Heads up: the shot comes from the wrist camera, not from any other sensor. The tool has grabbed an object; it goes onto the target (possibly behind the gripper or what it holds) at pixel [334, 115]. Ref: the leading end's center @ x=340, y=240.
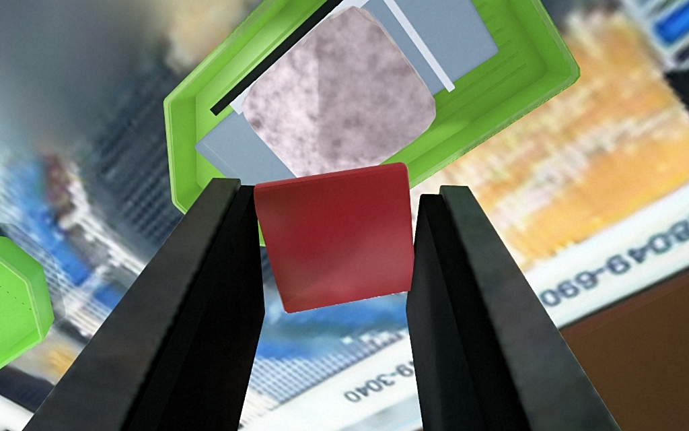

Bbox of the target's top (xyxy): [234, 4, 438, 201]
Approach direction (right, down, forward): [0.14, -0.53, 0.84]
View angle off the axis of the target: 22°
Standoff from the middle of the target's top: 33.9 mm
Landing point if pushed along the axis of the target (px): x=363, y=150

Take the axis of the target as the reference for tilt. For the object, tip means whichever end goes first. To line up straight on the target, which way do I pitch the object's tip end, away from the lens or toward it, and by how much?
Toward the lens, 3°

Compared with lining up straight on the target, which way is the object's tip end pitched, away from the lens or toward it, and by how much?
Away from the lens, 3°

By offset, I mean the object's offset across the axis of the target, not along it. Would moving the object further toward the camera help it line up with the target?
Yes

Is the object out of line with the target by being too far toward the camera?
No

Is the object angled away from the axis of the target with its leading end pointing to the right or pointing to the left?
Left

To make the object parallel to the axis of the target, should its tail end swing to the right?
No
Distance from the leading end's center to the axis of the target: 9.9 mm
